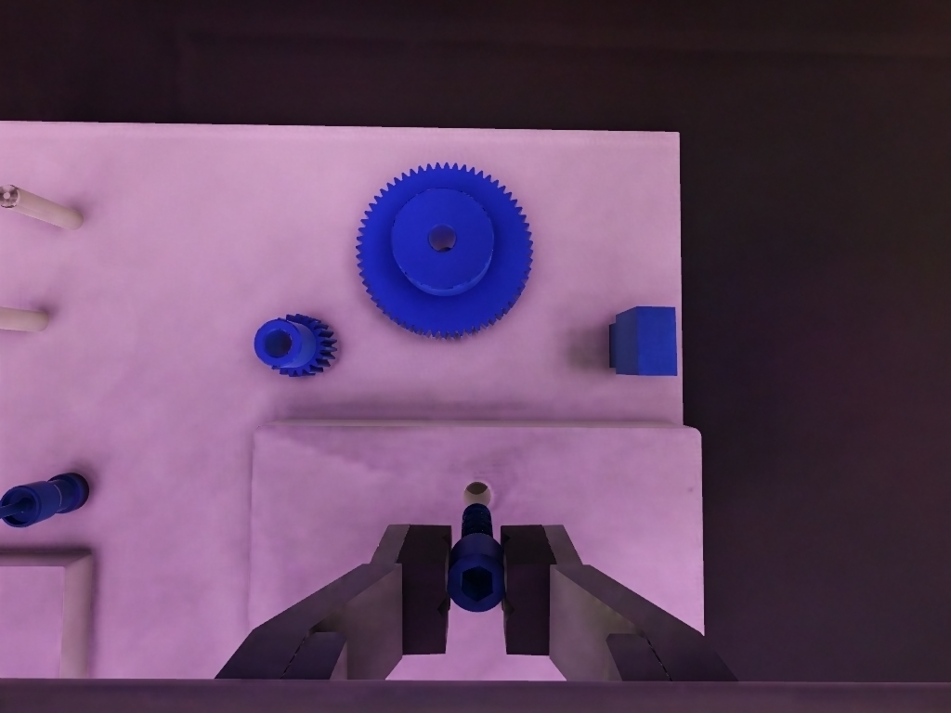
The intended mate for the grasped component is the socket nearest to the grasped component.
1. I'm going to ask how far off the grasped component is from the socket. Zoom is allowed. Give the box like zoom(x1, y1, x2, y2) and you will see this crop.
zoom(410, 460, 570, 620)
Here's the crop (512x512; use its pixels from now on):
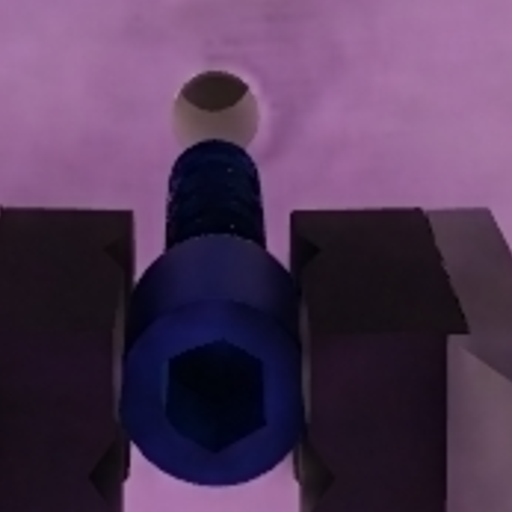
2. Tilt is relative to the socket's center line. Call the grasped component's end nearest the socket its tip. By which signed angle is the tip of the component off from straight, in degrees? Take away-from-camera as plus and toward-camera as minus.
-4.2°
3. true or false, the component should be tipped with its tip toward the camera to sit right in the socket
false
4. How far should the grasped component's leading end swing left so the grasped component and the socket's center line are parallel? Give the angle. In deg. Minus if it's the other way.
1.3
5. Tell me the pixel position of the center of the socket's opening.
(215, 115)
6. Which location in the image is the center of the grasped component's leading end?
(214, 181)
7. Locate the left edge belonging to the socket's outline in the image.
(171, 117)
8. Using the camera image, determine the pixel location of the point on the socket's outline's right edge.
(258, 113)
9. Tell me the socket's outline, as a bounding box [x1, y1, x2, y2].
[172, 72, 258, 158]
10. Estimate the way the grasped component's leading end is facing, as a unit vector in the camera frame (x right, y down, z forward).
[0.01, -0.04, 1.00]
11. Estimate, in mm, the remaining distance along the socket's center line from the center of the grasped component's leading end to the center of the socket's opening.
16.3 mm
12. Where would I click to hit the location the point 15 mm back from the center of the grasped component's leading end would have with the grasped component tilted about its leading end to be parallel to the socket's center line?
(217, 266)
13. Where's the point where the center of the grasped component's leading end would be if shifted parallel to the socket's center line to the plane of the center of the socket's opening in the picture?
(211, 113)
